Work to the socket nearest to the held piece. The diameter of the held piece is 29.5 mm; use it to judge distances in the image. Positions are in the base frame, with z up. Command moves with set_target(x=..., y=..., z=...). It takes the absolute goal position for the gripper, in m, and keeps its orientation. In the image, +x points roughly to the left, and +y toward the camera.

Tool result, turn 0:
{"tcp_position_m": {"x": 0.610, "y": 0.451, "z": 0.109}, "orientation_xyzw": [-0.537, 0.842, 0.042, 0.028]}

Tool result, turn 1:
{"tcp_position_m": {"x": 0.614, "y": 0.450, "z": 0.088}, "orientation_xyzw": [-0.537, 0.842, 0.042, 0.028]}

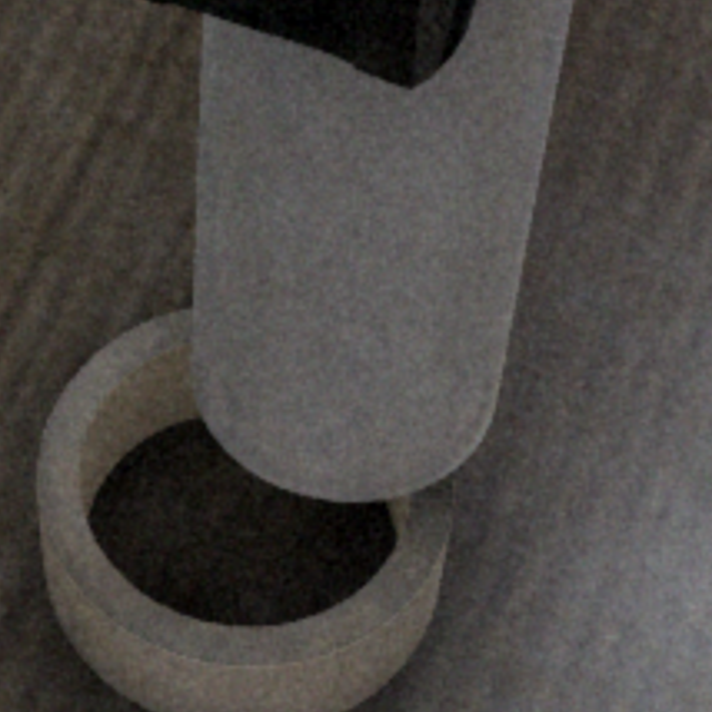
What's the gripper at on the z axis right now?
0.088
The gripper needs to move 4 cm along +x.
set_target(x=0.654, y=0.450, z=0.088)
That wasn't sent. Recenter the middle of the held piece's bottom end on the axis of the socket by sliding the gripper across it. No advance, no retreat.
set_target(x=0.623, y=0.457, z=0.088)
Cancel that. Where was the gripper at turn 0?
{"x": 0.610, "y": 0.451, "z": 0.109}
